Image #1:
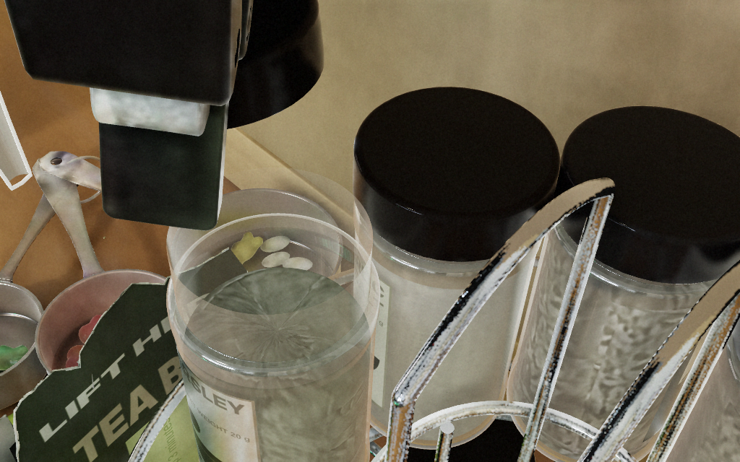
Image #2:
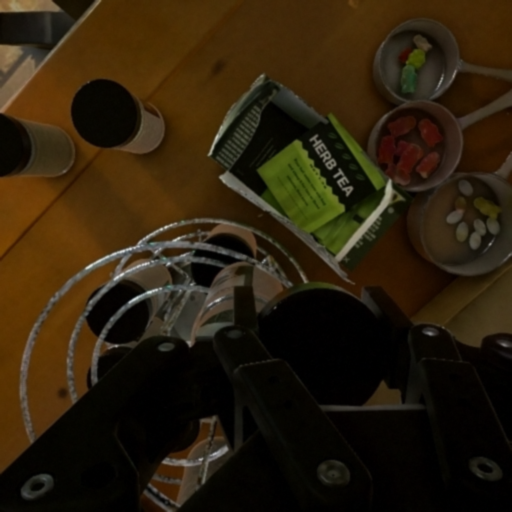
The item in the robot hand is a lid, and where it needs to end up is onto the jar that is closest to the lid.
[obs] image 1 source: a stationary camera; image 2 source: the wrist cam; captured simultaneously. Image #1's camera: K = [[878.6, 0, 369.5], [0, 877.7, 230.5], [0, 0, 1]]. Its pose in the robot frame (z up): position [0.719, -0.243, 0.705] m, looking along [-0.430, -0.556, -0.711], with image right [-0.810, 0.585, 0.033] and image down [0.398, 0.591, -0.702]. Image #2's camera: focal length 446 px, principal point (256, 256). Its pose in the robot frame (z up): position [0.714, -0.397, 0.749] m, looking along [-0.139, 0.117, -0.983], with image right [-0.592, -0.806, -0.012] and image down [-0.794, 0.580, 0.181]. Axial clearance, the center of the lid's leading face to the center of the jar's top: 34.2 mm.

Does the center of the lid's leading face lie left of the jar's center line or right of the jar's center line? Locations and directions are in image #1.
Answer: Left
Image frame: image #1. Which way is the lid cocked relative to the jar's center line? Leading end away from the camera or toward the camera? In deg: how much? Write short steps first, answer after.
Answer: If it were straight, the lid would be seen about 55° from end-on
It's seen about 59° from end-on
Its back end leans 59 - 55 = 4° away from the camera, so its leading end points toward the camera
Answer: Toward, 4°
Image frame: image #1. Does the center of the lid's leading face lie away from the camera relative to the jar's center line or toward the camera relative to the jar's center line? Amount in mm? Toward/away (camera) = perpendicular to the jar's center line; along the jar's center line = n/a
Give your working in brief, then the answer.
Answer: Image #1: leading end at (213, 67), jar at (273, 283)
Image #2: leading end at (313, 345), jar at (241, 343)
Let g be the gap along the axis, d the offset away from image #1's camera, and s the offset to the right in image #1
s ≈ -8.2 mm
In image #1 it looks 43.7 mm out along the axis: 0.66 g + 0.75 d + 0.03 s = 43.7
In image #2 it looks 25.0 mm across the axis (right is positive): 0.96 d + 0.28 s = 25.0
Solving: g = 34.3 mm, d = 28.4 mm
Answer: Away, 28.4 mm
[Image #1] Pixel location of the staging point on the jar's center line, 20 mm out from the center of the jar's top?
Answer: (269, 214)
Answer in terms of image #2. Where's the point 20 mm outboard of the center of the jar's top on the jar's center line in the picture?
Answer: (238, 362)
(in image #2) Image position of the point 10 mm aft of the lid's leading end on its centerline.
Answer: (318, 354)
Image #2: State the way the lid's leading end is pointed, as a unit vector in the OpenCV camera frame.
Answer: [-0.04, -0.10, 0.99]
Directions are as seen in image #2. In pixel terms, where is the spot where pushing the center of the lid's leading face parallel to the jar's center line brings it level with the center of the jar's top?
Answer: (304, 314)
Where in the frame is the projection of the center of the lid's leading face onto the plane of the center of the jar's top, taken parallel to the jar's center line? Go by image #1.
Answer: (227, 193)
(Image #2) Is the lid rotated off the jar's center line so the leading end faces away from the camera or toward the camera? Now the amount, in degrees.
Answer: Away, 4°
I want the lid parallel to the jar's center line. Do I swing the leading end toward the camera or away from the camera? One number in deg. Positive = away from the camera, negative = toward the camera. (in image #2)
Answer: -4
